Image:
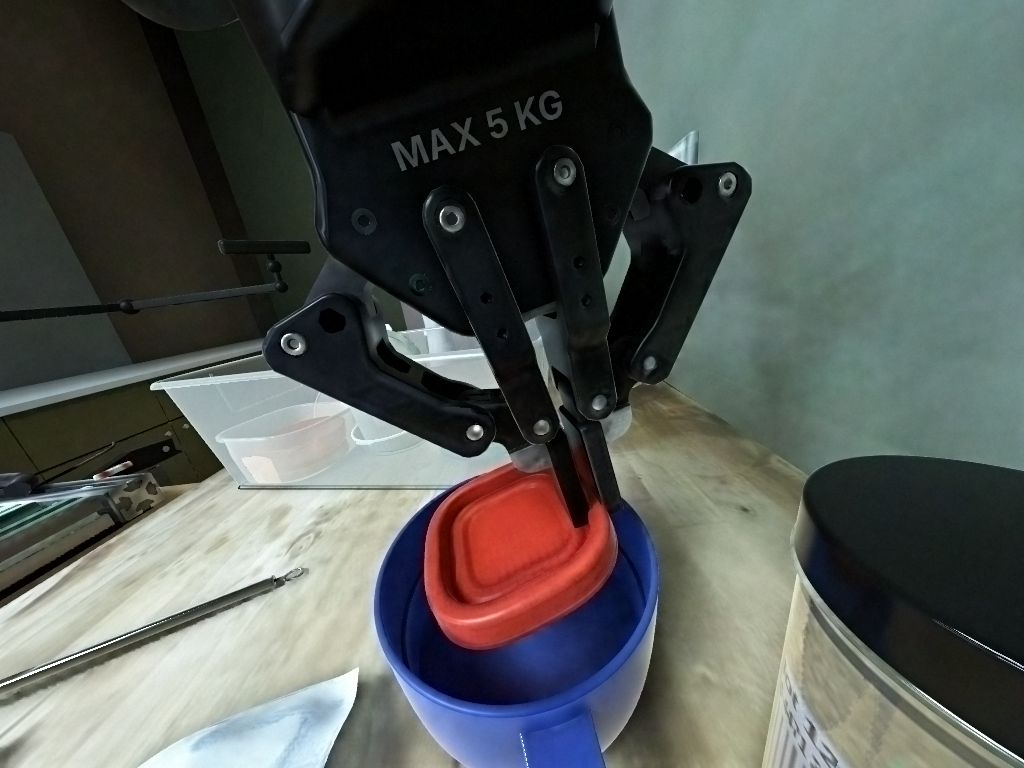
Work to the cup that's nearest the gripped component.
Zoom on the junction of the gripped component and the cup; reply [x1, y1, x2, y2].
[190, 188, 770, 768]
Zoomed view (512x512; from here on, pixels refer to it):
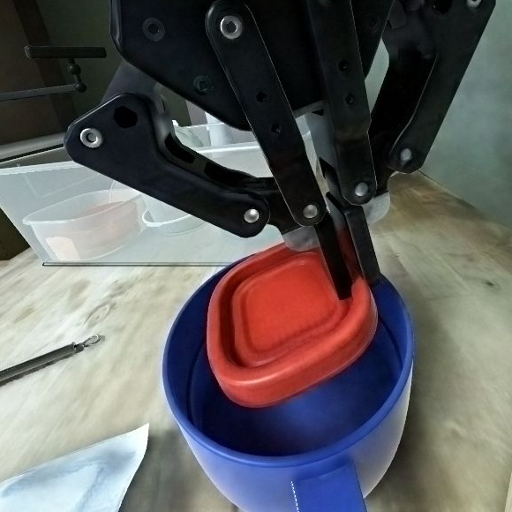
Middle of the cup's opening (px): (285, 310)
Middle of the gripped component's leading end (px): (290, 303)
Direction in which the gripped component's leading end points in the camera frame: [0.33, 0.88, 0.34]
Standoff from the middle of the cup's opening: 8 mm
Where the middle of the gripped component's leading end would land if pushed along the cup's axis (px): (293, 316)
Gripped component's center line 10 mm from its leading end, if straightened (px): (287, 284)

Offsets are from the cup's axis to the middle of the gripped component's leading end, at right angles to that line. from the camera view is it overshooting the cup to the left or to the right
to the right

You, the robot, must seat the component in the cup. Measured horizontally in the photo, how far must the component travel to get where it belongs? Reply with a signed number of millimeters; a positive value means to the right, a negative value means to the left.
-3 mm

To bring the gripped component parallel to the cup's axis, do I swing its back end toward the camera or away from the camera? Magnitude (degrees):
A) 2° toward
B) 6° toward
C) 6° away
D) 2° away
D

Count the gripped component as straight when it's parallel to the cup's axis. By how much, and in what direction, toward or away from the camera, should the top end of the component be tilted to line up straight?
2° away from the camera

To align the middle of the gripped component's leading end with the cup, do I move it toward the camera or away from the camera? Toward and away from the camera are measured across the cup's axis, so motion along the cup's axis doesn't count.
Away

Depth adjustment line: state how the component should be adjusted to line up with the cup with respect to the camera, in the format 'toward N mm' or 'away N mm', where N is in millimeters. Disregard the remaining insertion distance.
away 4 mm

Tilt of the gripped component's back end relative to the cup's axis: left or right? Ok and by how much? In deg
Left, 12°

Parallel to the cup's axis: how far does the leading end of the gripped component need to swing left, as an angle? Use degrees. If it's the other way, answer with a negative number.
12
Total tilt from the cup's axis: 12°
